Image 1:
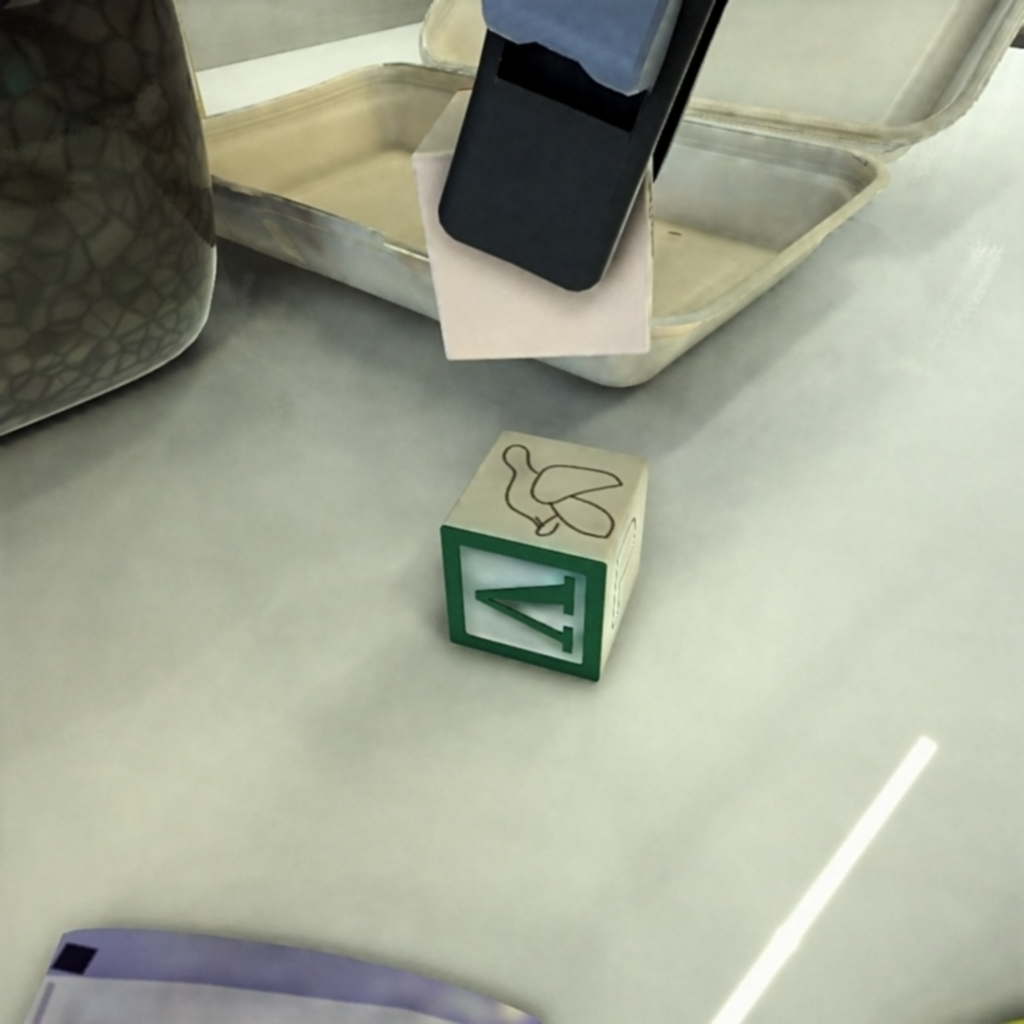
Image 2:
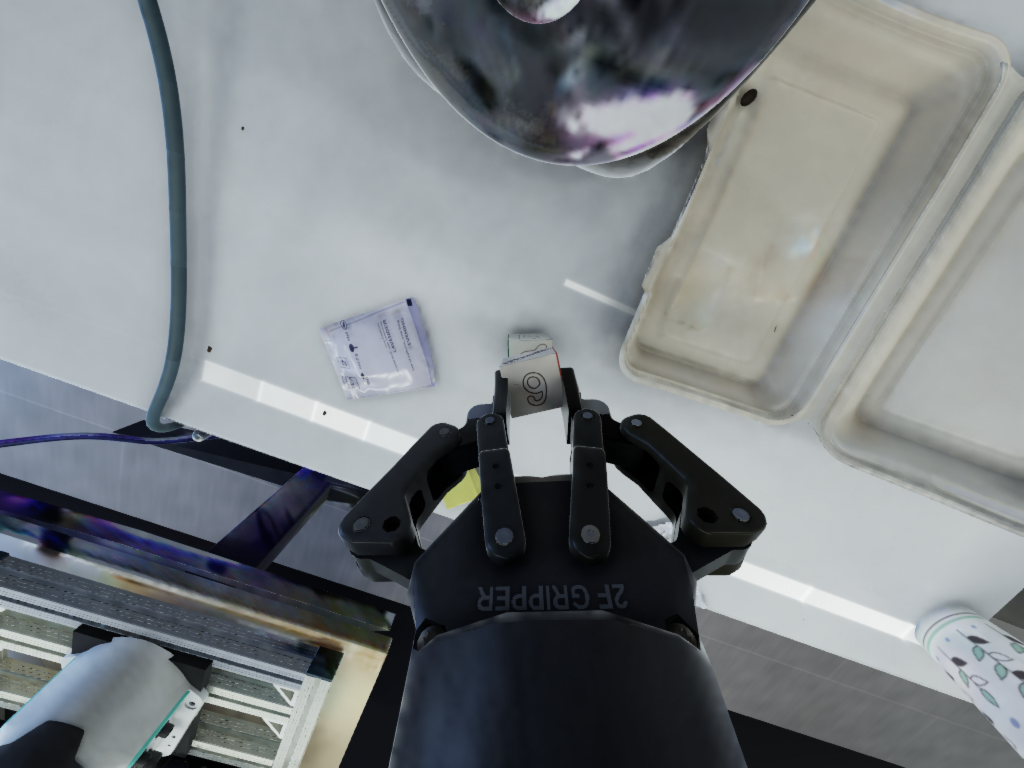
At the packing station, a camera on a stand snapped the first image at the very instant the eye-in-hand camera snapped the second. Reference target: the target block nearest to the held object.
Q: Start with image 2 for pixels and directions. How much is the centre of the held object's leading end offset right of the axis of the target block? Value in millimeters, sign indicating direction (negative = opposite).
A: 0.2

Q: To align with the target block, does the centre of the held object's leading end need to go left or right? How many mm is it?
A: 0.2 mm left

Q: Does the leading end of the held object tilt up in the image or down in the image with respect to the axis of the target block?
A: Down

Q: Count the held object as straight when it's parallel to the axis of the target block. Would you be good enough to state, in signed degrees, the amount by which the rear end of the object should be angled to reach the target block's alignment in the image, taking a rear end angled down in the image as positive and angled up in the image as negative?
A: +6°

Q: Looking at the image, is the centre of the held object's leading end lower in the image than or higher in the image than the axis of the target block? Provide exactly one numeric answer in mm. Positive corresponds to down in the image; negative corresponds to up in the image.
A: 0.7

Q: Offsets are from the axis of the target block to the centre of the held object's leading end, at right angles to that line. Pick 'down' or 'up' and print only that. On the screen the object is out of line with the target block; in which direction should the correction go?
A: up

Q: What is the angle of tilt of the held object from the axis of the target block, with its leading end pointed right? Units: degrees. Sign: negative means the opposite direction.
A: 1

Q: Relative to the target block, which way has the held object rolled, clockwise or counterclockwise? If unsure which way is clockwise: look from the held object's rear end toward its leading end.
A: Counterclockwise

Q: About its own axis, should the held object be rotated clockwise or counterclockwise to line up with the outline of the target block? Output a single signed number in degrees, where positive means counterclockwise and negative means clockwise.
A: -12
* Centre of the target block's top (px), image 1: [549, 490]
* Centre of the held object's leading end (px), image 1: [556, 309]
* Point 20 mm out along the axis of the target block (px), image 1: [550, 394]
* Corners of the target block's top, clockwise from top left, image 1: [502, 427], [652, 456], [607, 566], [437, 526]
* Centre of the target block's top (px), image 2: [530, 361]
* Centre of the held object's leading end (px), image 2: [532, 375]
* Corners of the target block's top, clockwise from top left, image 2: [507, 340], [553, 339], [552, 381], [508, 382]
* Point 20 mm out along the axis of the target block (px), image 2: [531, 368]
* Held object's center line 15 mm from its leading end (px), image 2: [533, 380]
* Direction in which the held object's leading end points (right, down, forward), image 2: [0.03, -0.20, 0.98]
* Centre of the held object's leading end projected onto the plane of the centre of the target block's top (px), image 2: [530, 362]
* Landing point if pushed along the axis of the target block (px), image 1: [554, 490]

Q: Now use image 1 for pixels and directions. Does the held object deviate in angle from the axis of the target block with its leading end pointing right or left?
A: Right

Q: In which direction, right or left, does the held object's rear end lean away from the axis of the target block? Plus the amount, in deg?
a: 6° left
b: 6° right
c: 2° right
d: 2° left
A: a
